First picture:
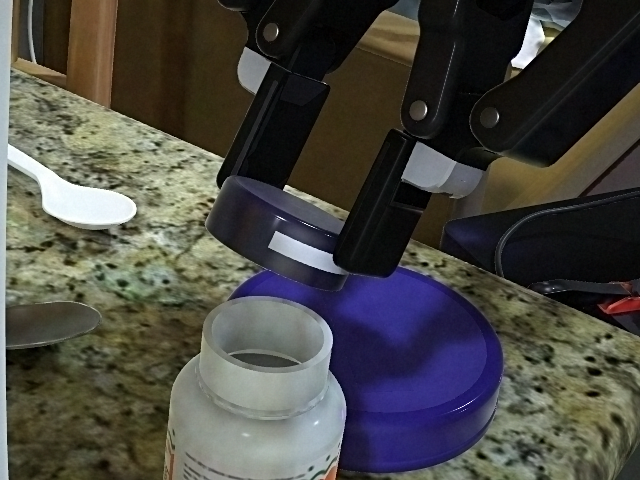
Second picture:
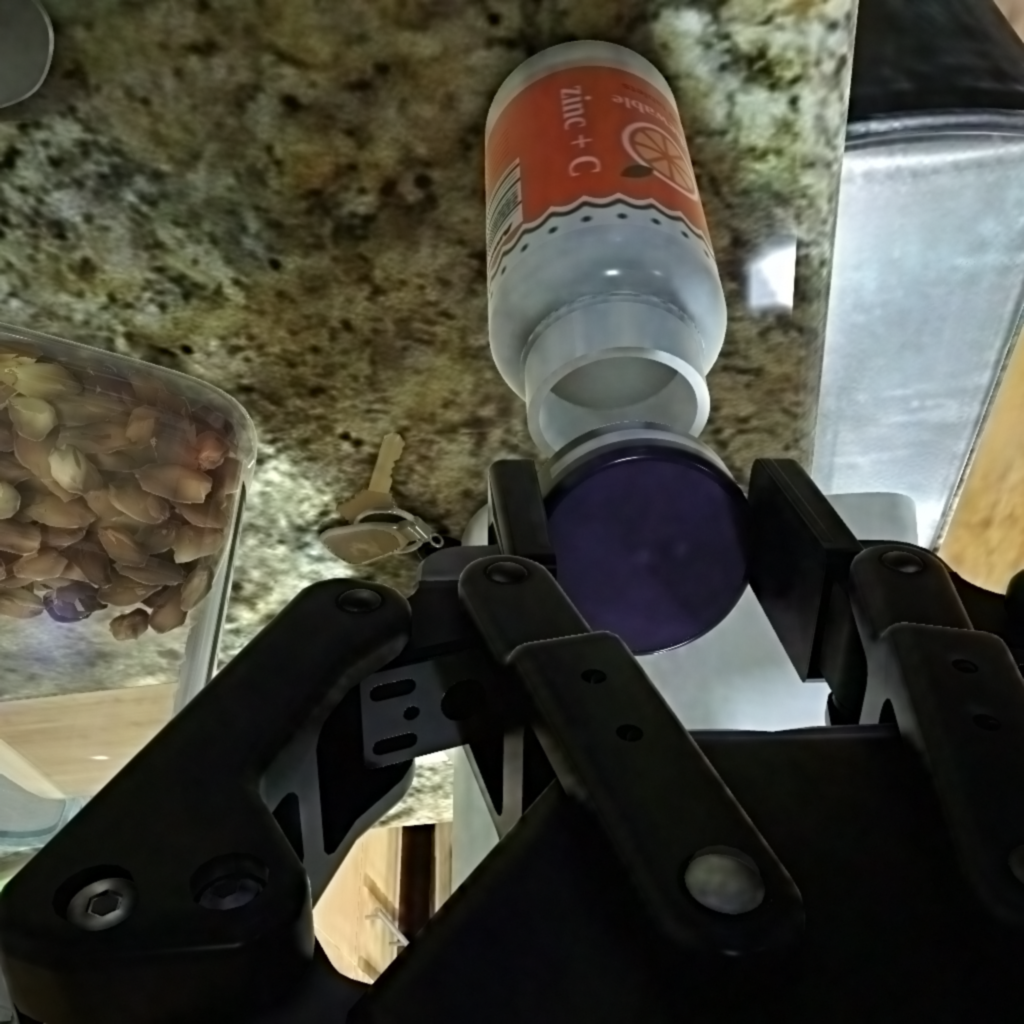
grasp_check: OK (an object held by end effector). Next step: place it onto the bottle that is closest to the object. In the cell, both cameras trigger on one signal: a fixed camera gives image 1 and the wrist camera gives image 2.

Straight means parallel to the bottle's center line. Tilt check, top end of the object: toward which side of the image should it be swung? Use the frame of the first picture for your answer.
Left
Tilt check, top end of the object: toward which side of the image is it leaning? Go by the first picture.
Right
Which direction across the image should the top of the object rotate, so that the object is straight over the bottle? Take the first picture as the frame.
Left
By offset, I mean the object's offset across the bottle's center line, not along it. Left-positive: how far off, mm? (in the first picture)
1.3 mm
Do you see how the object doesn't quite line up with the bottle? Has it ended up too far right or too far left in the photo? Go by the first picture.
It's ended up too far left.
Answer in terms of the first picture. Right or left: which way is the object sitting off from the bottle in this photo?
left
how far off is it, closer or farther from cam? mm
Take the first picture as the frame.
closer, 1.5 mm
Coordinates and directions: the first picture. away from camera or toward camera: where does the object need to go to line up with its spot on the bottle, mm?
away from camera, 1.5 mm
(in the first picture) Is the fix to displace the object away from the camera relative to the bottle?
Yes
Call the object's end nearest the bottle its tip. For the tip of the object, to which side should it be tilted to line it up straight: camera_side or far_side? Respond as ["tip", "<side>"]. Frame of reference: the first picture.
["tip", "far_side"]
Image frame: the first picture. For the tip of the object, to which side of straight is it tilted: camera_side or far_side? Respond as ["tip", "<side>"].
["tip", "camera_side"]
